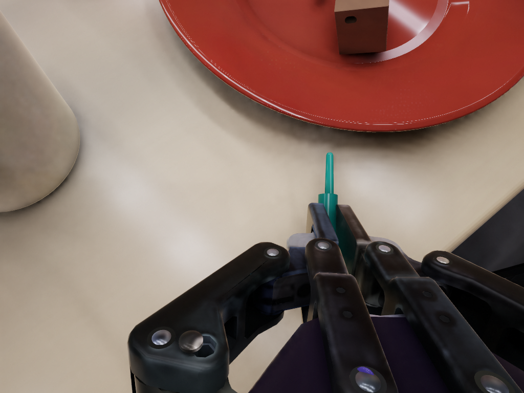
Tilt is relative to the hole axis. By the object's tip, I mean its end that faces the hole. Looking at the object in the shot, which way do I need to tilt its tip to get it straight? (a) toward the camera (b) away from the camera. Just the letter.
b

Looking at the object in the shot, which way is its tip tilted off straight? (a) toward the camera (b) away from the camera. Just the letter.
a

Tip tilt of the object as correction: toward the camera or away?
As correction, the tip should be tilted 7° away from the camera.

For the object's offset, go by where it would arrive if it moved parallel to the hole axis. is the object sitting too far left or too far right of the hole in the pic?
too far left

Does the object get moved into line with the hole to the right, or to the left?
right

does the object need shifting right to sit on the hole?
yes

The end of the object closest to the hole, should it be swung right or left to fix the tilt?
It should be swung right.

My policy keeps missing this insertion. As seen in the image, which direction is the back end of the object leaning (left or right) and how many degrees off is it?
Right, 5 degrees
